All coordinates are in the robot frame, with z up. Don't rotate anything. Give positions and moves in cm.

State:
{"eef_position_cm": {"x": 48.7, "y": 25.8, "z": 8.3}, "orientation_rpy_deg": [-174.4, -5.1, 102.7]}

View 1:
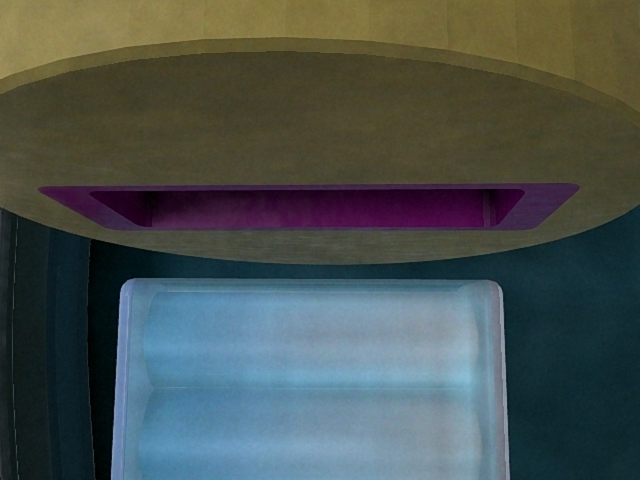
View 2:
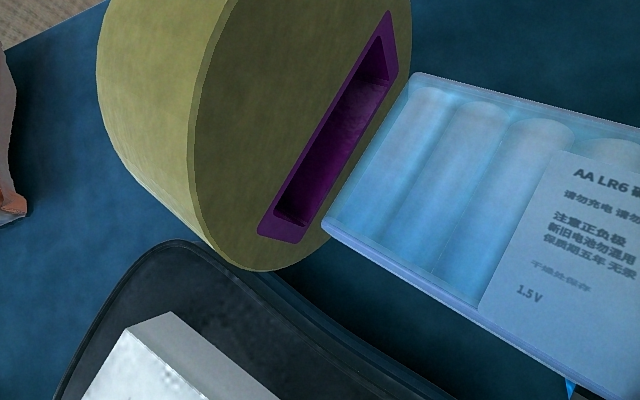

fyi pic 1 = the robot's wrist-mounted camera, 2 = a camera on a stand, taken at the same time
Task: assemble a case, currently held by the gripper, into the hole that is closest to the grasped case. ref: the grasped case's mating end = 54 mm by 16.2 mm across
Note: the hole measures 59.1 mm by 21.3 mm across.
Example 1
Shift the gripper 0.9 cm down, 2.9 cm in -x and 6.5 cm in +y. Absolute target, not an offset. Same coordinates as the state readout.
{"x": 45.8, "y": 32.3, "z": 7.4}
